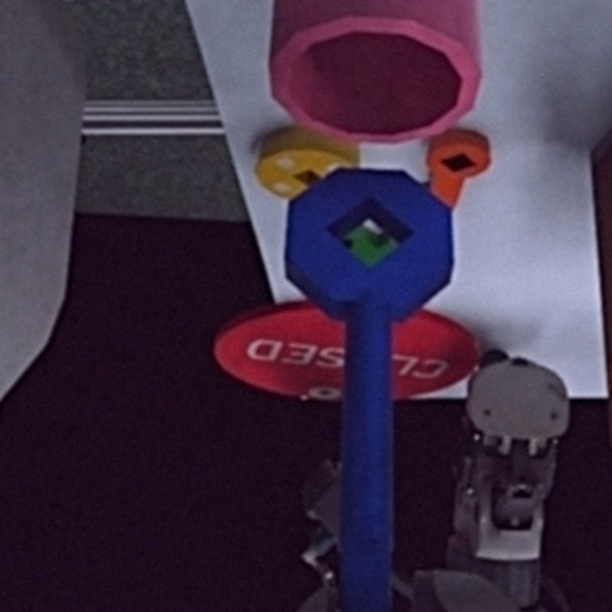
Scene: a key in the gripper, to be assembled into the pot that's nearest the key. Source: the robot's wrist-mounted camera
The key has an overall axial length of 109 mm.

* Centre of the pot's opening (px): [374, 87]
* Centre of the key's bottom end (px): [370, 179]
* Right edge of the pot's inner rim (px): [462, 91]
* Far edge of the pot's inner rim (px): [372, 136]
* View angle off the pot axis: 54°
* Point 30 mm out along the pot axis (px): [370, 208]
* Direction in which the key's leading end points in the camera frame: [-0.01, -0.84, 0.54]
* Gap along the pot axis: 20.9 mm
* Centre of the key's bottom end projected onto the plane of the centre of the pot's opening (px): [372, 98]
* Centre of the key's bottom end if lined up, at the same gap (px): [371, 170]
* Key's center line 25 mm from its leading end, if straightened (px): [367, 285]
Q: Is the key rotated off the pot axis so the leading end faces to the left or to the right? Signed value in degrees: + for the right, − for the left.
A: -1
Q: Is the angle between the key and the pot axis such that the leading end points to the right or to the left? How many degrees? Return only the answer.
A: 1° left
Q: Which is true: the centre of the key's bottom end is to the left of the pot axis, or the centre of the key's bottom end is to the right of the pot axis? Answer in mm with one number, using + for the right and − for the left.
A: -0.3
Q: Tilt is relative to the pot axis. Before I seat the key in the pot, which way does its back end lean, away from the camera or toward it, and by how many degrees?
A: Toward the camera, by 11 degrees.
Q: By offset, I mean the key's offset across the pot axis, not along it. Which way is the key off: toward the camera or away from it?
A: Away from the camera, 4.0 mm.
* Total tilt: 11°
